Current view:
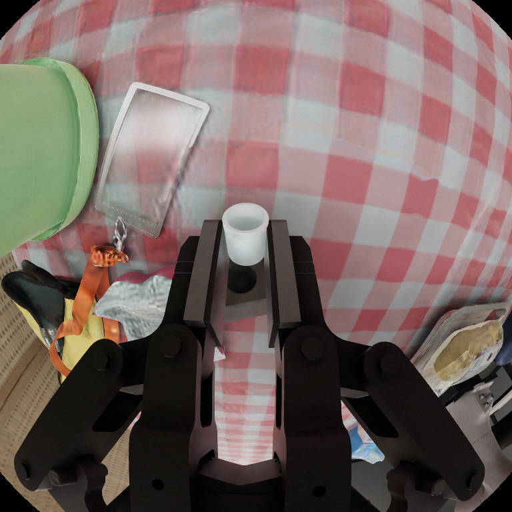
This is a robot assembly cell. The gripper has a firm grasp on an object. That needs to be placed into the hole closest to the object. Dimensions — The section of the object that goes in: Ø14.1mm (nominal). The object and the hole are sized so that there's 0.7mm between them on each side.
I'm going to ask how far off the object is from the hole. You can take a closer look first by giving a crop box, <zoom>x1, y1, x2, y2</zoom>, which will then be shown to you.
<zoom>160, 190, 310, 340</zoom>
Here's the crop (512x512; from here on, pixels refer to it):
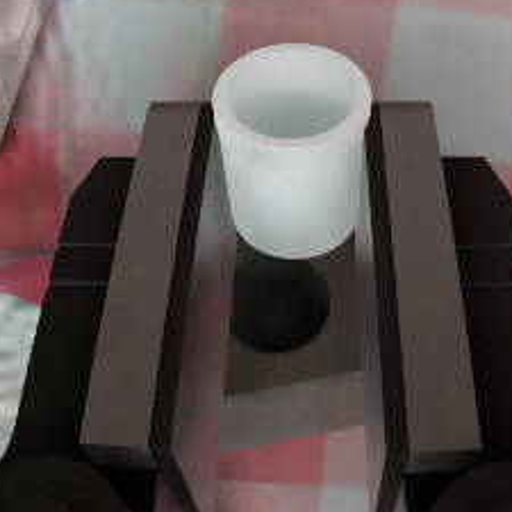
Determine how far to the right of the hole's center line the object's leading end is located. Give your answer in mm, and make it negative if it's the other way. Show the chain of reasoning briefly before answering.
Leading end at (295, 211), hole at (275, 301)
Gap along the axis ≈ 27.3 mm
Pushed straight in, it lands at (303, 314)
Its miss has a component of 26.0 px to the right
Scale that way ≈ 7.18 px/mm
Offset = 26.0 / 7.18 = 3.6 mm
Final answer: 3.6
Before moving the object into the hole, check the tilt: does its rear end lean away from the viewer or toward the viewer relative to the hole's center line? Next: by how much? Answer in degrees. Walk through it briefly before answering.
Leading end at (295, 211)
10 mm back along its center line: (293, 147)
If it were straight, that would be at (292, 157)
The difference has a component of 10.2 px away from the viewer
At about 8.26 px/mm, that's 10.2 / 8.26 = 1.2 mm
Its rear end leans asin(1.2 / 10) = 7° that way, so its leading end points toward the viewer
Final answer: away, 7°
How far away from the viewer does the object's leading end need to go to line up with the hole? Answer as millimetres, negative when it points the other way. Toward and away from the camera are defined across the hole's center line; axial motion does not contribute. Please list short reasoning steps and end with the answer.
Leading end at (295, 211), hole at (275, 301)
Gap along the axis ≈ 27.3 mm
Pushed straight in, it lands at (303, 314)
Its miss has a component of 15.5 px toward the viewer
Scale that way ≈ 6.52 px/mm
Offset = 15.5 / 6.52 = 2.4 mm
Final answer: 2.4
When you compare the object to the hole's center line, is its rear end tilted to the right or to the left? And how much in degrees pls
right, 1°
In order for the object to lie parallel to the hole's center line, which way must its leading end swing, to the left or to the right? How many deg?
right, 1°
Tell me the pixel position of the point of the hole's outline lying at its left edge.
(220, 306)
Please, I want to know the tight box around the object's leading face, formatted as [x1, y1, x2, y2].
[232, 163, 360, 263]
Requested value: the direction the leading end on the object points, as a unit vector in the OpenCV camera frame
[-0.01, 0.61, 0.79]
